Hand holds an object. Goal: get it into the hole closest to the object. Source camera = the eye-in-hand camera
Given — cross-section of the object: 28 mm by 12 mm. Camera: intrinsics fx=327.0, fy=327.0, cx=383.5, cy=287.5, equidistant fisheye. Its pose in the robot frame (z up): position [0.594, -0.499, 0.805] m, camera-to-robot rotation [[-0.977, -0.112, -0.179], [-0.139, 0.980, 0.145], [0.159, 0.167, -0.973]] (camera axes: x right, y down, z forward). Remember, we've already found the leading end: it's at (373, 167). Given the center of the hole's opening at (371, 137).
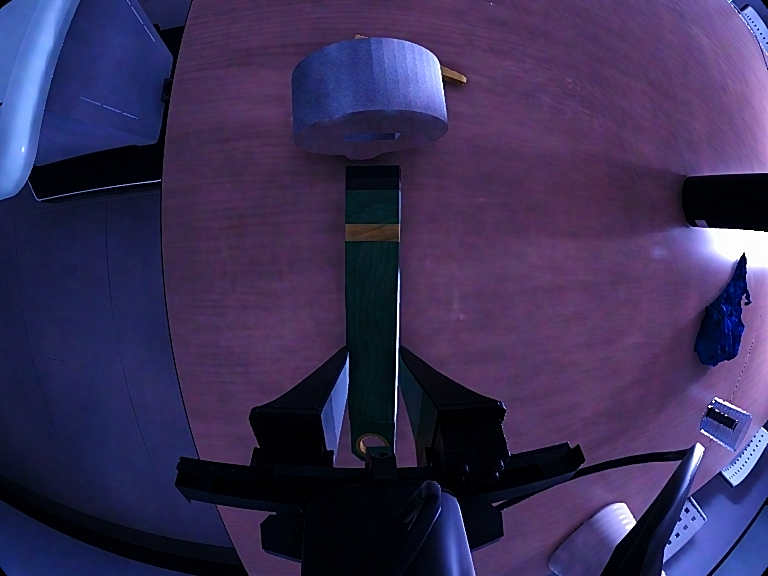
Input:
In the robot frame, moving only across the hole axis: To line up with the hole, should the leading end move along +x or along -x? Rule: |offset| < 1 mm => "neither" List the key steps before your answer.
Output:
Move right ≈ 0.2 mm, along [-0.96, -0.23, 0.15]
Move farther from the camera ≈ -0.7 mm, along [-0.14, -0.03, -0.99]
x: 0.2 × -0.96 + -0.7 × -0.14 = -0.1 mm
Answer: neither
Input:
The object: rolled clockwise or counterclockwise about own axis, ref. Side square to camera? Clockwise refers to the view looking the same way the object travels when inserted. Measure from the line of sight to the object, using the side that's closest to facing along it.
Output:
counterclockwise
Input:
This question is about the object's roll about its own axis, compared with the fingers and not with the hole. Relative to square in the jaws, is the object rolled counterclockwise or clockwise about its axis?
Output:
counterclockwise
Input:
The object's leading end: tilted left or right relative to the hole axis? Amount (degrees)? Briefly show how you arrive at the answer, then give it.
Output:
Leading end at (373, 167)
50 mm back along its center line: (372, 260)
If it were straight, that would be at (382, 260)
The difference has a component of 9.2 px left
At about 1.88 px/mm, that's 9.2 / 1.88 = 4.9 mm
Its tail end leans asin(4.9 / 50) = 6° that way, so its leading end points right
Answer: 6° right
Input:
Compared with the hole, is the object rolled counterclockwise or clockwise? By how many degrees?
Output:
16° counterclockwise
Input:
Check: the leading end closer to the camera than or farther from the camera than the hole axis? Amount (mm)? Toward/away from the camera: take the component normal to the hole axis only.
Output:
0.7 mm farther
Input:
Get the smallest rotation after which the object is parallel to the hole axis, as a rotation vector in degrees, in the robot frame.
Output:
[1, 0, 6]
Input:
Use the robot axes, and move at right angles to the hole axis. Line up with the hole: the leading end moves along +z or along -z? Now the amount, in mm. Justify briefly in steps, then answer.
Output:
Move right ≈ 0.2 mm, along [-0.96, -0.23, 0.15]
Move farther from the camera ≈ -0.7 mm, along [-0.14, -0.03, -0.99]
z: 0.2 × 0.15 + -0.7 × -0.99 = 0.7 mm
Answer: 0.7 mm +z
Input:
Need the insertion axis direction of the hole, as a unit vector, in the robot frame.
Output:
[0.23, -0.97, 0.00]
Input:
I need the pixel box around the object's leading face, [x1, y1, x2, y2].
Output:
[345, 164, 401, 169]
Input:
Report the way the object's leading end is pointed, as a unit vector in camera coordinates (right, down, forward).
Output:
[0.01, -0.98, -0.19]
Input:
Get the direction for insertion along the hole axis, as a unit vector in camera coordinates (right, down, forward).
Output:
[-0.09, -0.98, -0.18]
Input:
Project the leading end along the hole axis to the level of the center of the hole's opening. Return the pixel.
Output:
(371, 137)
